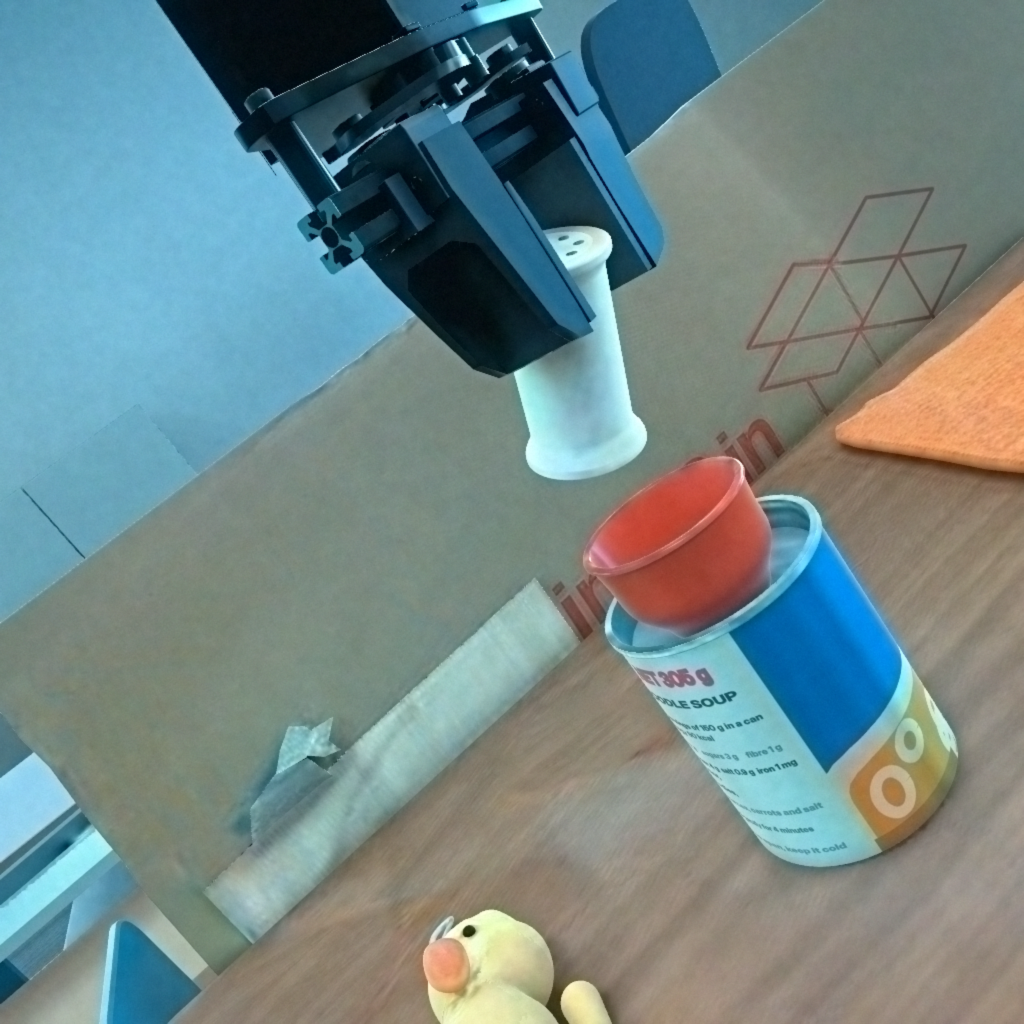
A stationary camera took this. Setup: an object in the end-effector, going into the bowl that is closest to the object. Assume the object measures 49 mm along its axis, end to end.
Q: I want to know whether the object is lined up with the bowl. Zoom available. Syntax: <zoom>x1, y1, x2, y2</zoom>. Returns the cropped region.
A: <zoom>360, 250, 810, 700</zoom>
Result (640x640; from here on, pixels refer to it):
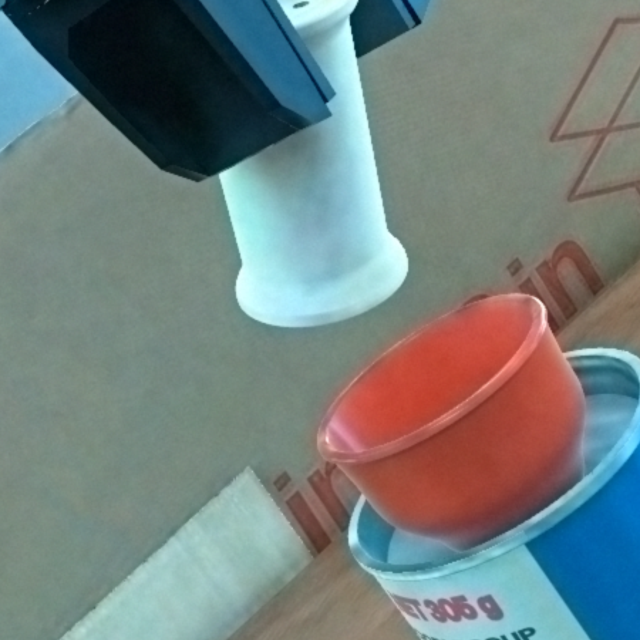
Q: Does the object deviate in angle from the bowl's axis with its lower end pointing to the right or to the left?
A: Left
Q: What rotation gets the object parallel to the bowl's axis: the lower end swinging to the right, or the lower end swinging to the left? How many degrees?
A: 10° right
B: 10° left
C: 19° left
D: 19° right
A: D
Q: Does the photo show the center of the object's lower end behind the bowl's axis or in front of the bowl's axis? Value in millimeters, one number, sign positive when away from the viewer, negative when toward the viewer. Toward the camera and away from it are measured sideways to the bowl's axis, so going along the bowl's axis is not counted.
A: -5.8
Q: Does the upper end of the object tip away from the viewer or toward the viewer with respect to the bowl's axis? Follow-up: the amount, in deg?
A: Toward, 18°
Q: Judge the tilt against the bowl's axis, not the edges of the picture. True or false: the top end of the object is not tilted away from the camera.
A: True
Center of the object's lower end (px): (321, 279)
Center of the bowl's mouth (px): (425, 372)
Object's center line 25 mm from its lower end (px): (292, 146)
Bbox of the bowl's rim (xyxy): [325, 299, 530, 449]
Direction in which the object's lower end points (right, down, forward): [0.23, 0.81, 0.54]
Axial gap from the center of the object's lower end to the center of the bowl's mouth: 26.1 mm
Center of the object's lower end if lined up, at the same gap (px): (344, 254)
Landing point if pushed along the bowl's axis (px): (405, 399)
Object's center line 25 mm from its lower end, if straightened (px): (237, 158)
